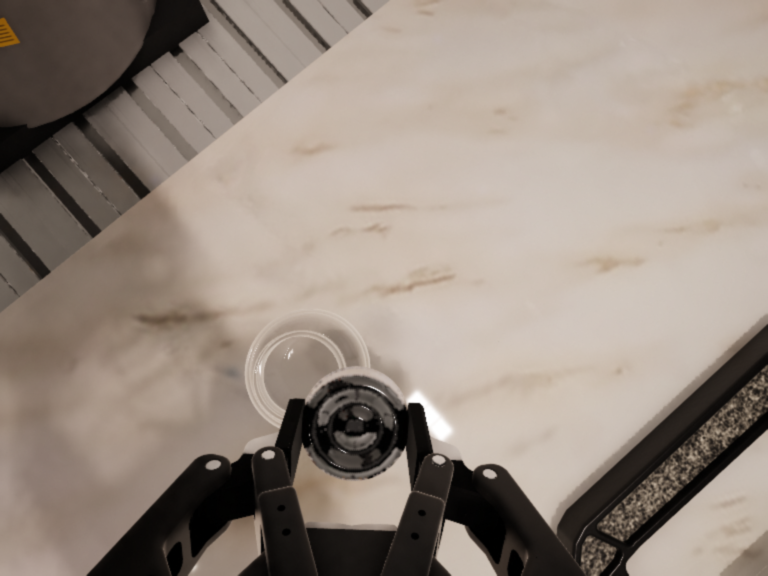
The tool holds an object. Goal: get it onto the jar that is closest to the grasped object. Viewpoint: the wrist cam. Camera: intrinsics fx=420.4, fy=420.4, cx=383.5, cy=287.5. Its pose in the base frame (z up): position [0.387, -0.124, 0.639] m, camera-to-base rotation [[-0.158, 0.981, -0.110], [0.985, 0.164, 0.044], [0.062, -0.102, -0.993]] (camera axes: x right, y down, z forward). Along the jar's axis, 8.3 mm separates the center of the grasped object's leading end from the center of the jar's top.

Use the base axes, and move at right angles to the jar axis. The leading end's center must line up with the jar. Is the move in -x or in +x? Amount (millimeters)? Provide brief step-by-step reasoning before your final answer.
Move right ≈ -29.5 mm, along [-0.16, 0.99, 0.00]
Move down in the image ≈ -19.2 mm, along [0.99, 0.16, 0.00]
x: -29.5 × -0.16 + -19.2 × 0.99 = -14.3 mm
=> -x, 14.3 mm
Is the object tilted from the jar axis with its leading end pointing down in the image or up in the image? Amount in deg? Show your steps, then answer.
Leading end at x=355, y=418
10 mm back along its center line: x=355, y=425
If it were straight, that would be at x=355, y=422
The difference has a component of 3.3 px down in the image
At about 2.16 px/mm, that's 3.3 / 2.16 = 1.5 mm
Its back end leans asin(1.5 / 10) = 9° that way, so its leading end points up in the image
=> Up, 9°
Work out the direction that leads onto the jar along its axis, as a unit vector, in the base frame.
[0.00, 0.00, -1.00]
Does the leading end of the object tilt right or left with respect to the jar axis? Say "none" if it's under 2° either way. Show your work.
Leading end at x=355, y=418
10 mm back along its center line: x=355, y=425
If it were straight, that would be at x=355, y=422
The difference has a component of 0.1 px right
At about 2.11 px/mm, that's 0.1 / 2.11 = 0.0 mm
Its back end leans asin(0.0 / 10) = 0° that way
=> none
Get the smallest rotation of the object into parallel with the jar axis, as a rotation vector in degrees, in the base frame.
[2, -9, 0]
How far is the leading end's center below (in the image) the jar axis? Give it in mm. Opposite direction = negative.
19.2
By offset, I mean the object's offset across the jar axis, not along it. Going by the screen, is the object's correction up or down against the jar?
The correction is up on the screen.
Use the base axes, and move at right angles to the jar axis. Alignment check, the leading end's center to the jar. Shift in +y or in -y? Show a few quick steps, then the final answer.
Move right ≈ -29.5 mm, along [-0.16, 0.99, 0.00]
Move down in the image ≈ -19.2 mm, along [0.99, 0.16, 0.00]
y: -29.5 × 0.99 + -19.2 × 0.16 = -32.3 mm
=> -y
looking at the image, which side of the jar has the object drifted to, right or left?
right
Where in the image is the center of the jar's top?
x=298, y=377
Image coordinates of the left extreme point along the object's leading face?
x=302, y=419
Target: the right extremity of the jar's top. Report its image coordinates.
x=345, y=377
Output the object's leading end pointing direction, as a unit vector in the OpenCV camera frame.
[-0.06, -0.05, 1.00]
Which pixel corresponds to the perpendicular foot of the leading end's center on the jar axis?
x=296, y=379
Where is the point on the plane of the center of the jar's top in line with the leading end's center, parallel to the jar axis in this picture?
x=355, y=414
